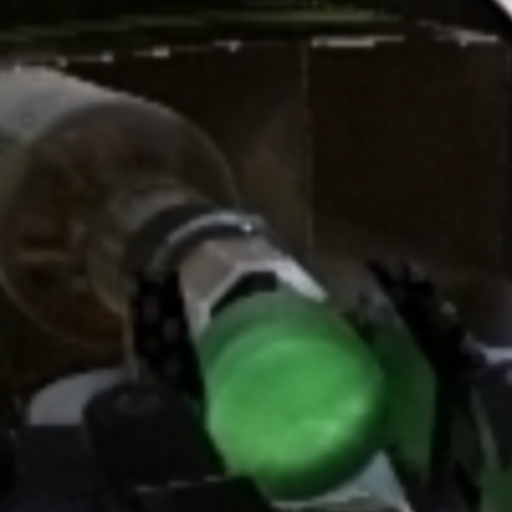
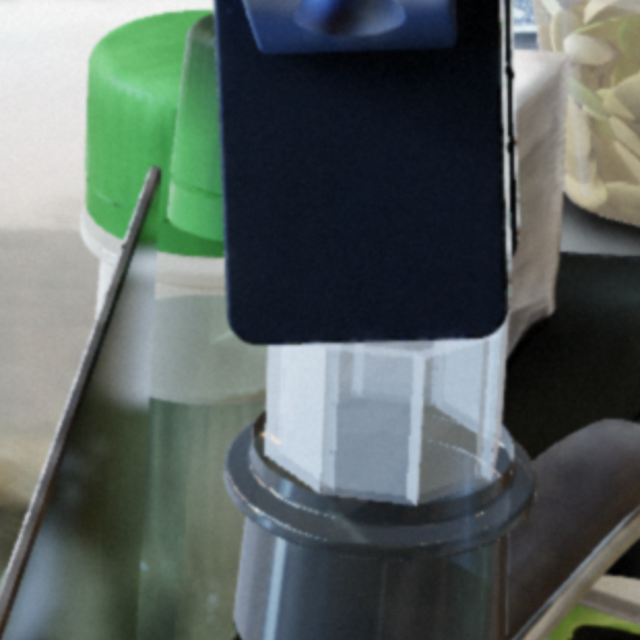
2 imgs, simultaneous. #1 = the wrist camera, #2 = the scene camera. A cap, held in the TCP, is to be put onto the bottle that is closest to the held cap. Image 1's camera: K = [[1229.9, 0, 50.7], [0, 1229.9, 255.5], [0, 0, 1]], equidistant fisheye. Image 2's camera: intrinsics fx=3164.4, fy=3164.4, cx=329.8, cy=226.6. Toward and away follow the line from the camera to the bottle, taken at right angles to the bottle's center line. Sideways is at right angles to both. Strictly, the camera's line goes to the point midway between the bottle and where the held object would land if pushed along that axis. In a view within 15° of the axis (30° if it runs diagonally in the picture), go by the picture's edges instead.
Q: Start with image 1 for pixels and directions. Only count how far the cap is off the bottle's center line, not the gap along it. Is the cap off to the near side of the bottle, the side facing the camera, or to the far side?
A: far
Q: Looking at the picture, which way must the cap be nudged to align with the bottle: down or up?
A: Up
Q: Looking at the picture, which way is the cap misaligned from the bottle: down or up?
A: Down
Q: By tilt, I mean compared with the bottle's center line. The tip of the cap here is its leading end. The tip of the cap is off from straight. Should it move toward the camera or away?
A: toward
